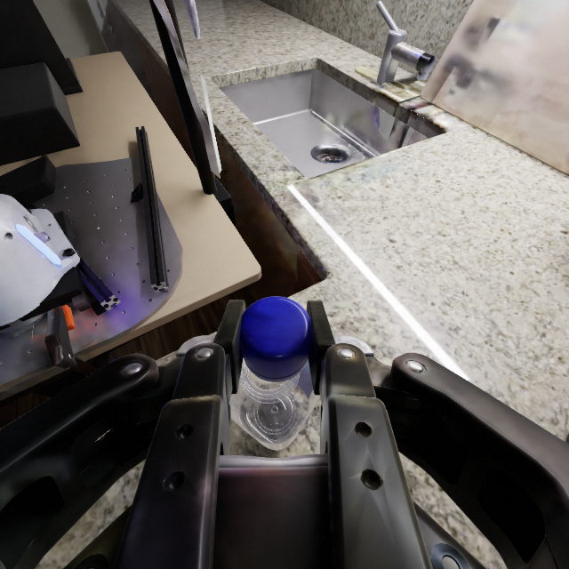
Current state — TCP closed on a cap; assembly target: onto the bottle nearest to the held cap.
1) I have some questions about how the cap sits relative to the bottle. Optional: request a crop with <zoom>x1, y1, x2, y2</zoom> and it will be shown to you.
<zoom>220, 300, 340, 420</zoom>
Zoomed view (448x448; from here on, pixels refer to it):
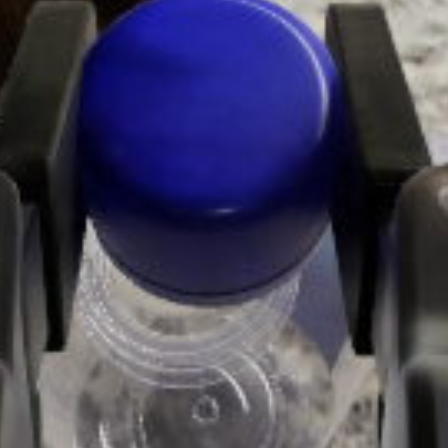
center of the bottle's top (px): (176, 205)
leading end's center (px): (211, 185)
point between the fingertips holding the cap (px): (208, 74)
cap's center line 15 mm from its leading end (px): (208, 125)
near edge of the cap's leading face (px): (225, 308)
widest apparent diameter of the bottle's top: 195 px
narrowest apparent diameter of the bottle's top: 185 px
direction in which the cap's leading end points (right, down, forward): [0.00, 0.64, 0.77]
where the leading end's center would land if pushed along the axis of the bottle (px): (212, 207)
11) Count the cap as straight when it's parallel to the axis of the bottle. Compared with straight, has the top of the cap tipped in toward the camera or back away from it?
It has tipped 6 degrees back away from the camera.
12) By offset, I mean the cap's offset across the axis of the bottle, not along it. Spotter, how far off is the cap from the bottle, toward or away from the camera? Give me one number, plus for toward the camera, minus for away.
+0.8 mm
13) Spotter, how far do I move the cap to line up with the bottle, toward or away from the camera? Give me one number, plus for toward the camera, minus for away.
-0.8 mm
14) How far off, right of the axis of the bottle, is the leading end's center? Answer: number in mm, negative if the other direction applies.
4.7
